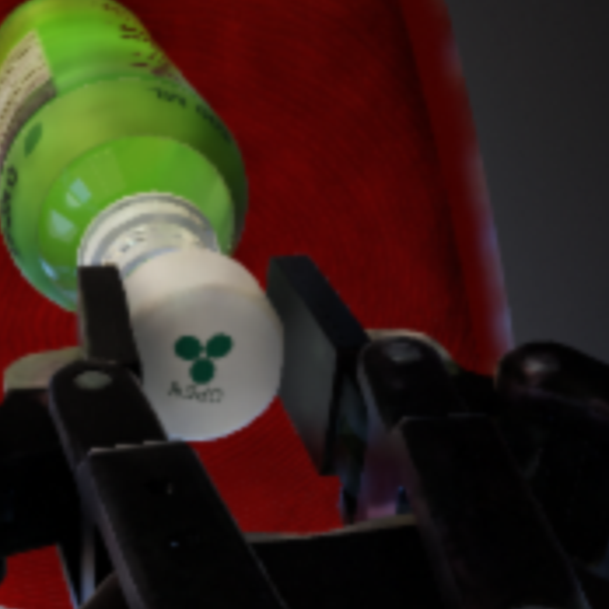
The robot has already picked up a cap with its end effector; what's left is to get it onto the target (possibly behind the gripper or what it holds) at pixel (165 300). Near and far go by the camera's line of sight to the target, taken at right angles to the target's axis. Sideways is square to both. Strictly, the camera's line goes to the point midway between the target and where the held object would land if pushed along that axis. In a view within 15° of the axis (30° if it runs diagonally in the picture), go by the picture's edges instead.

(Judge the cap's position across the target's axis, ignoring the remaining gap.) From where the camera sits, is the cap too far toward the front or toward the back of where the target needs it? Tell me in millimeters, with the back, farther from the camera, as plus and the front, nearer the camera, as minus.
-9 mm

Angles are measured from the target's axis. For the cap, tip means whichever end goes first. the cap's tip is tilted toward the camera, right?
no

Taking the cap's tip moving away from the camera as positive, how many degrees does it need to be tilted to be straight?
-5.5°

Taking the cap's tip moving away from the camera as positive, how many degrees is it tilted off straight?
5.5°
